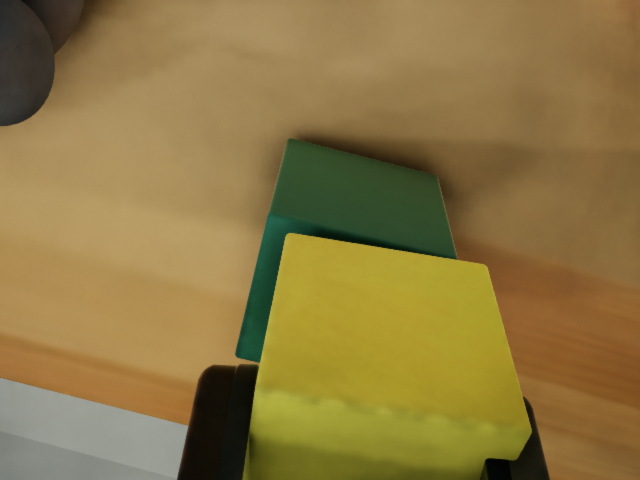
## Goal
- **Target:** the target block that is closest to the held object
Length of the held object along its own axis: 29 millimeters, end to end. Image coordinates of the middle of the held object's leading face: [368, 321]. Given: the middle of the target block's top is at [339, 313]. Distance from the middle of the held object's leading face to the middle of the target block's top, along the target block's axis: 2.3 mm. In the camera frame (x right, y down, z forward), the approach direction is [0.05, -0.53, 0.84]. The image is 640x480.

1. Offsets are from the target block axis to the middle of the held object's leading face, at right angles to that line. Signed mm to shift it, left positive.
4.5 mm
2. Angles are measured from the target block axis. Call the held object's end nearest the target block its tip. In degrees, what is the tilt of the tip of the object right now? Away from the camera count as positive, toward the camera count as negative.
-2.0°
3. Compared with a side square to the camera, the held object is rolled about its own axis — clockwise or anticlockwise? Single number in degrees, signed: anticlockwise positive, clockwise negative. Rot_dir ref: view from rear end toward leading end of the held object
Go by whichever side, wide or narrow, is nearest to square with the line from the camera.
-11.3
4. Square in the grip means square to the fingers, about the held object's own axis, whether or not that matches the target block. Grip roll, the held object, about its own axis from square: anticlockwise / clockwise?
Clockwise
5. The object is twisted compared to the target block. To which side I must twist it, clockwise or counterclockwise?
Clockwise
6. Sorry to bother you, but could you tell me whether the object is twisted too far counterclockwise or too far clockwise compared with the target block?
Counterclockwise
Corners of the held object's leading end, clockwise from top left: [286, 230], [488, 262], [435, 397], [266, 371]
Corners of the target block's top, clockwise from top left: [266, 213], [461, 260], [399, 396], [232, 359]
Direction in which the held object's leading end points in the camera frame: [0.06, -0.56, 0.83]
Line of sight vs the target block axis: 39.1°
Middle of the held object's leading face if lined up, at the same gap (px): [338, 322]
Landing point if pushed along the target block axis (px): [367, 312]
